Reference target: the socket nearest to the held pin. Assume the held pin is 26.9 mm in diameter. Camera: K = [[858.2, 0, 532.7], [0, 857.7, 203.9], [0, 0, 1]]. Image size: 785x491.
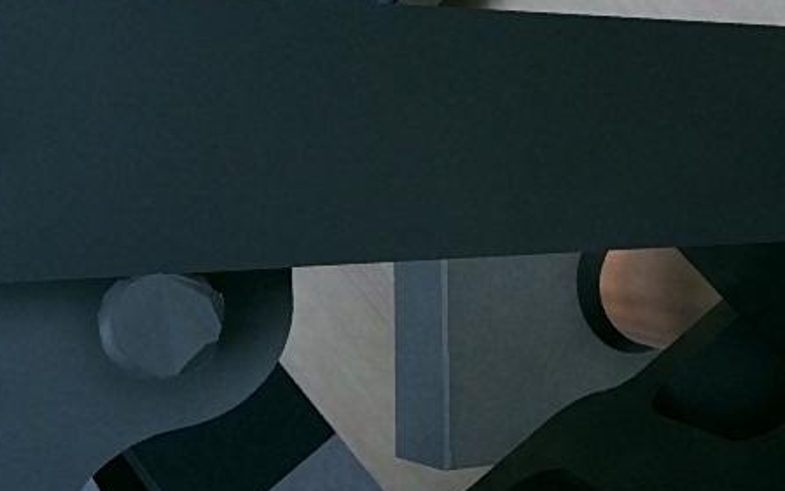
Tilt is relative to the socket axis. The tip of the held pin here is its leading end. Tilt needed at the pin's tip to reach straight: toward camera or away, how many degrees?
Toward, 12°
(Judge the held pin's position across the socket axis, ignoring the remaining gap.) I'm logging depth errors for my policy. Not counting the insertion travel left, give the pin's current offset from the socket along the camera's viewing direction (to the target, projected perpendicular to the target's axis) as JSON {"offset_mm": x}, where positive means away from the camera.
{"offset_mm": 1.7}
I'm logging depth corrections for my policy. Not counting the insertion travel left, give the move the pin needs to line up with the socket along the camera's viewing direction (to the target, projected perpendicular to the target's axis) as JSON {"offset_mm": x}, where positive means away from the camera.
{"offset_mm": -1.7}
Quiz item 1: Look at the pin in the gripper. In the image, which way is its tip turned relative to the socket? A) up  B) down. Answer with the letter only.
A
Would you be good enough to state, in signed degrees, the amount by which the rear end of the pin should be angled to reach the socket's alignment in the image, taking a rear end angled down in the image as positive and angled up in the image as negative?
-6°
